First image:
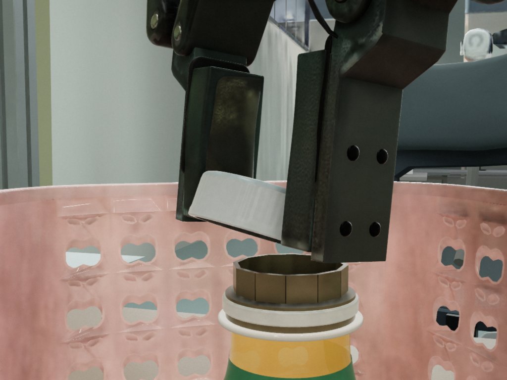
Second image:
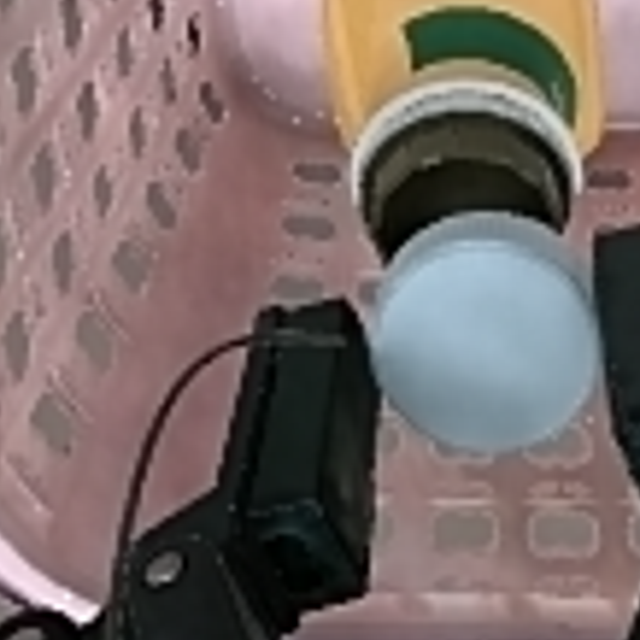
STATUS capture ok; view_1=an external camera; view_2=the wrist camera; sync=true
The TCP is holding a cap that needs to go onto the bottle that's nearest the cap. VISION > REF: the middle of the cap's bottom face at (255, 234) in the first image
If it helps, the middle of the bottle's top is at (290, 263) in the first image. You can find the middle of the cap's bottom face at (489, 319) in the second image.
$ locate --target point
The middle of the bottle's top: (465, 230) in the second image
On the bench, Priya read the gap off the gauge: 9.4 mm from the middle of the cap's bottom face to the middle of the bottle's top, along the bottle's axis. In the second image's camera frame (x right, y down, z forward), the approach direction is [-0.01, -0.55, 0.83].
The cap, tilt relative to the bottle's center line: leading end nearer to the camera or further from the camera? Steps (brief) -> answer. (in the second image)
If it were straight, the cap would be seen about 43° from end-on
It's seen about 24° from end-on
Its back end leans 43 - 24 = 19° nearer to the camera, so its leading end points further from the camera
=> Further
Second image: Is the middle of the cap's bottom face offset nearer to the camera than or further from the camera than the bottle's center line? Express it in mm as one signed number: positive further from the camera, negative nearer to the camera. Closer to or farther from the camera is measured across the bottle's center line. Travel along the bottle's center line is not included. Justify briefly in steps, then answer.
The second image: leading end at (489, 319), bottle at (465, 230)
The first image: leading end at (255, 234), bottle at (290, 263)
Let g be the gap along the axis, d the offset away from the second image's camera, and s the offset to the right in the second image
s ≈ 3.8 mm
In the second image it looks 15.1 mm out along the axis: 0.62 g + 0.78 d - 0.01 s = 15.1
In the first image it looks 7.7 mm out along the axis: 0.98 g - 0.07 d - 0.18 s = 7.7
Solving: g = 9.4 mm, d = 11.9 mm
=> 11.9
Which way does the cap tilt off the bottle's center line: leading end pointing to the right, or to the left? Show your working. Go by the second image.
Leading end at (489, 319)
10 mm back along its center line: (485, 344)
If it were straight, that would be at (490, 361)
The difference has a component of 4.8 px to the left
At about 6.15 px/mm, that's 4.8 / 6.15 = 0.8 mm
Its back end leans asin(0.8 / 10) = 5° that way, so its leading end points to the right
=> Right
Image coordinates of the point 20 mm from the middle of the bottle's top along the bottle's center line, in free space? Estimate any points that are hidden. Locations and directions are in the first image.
(290, 194)
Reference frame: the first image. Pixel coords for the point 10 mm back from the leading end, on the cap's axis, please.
(265, 200)
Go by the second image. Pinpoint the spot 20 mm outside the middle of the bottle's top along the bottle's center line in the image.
(466, 309)
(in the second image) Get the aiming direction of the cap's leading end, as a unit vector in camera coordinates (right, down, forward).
[0.07, -0.25, 0.97]
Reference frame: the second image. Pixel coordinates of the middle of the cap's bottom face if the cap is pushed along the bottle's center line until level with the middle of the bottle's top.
(488, 283)
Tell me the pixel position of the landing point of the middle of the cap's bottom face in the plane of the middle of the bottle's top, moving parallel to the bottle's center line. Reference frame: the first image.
(255, 268)
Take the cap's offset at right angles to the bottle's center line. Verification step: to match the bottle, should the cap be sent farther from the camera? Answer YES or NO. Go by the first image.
YES
